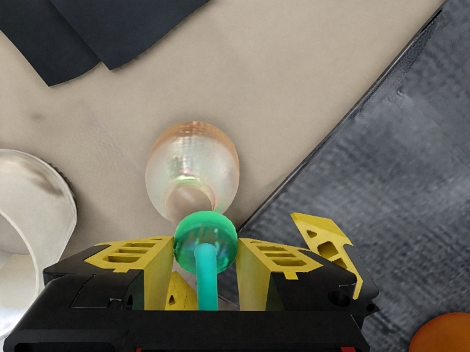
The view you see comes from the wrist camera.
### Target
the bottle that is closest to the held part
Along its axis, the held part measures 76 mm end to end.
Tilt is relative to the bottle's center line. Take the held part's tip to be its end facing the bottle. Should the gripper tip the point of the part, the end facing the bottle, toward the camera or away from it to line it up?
Away from it

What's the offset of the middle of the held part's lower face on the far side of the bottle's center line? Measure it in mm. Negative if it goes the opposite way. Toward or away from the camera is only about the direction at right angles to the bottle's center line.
+11.6

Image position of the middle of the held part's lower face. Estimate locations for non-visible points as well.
[205, 237]

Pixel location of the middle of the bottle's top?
[189, 209]

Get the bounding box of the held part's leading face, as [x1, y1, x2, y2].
[174, 210, 236, 261]

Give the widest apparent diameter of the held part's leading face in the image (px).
62

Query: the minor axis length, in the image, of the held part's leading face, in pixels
52

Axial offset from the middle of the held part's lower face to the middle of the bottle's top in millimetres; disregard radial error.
8.6 mm

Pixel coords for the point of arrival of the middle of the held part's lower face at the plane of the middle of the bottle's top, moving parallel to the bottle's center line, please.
[205, 228]

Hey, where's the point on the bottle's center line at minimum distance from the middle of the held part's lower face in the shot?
[188, 216]
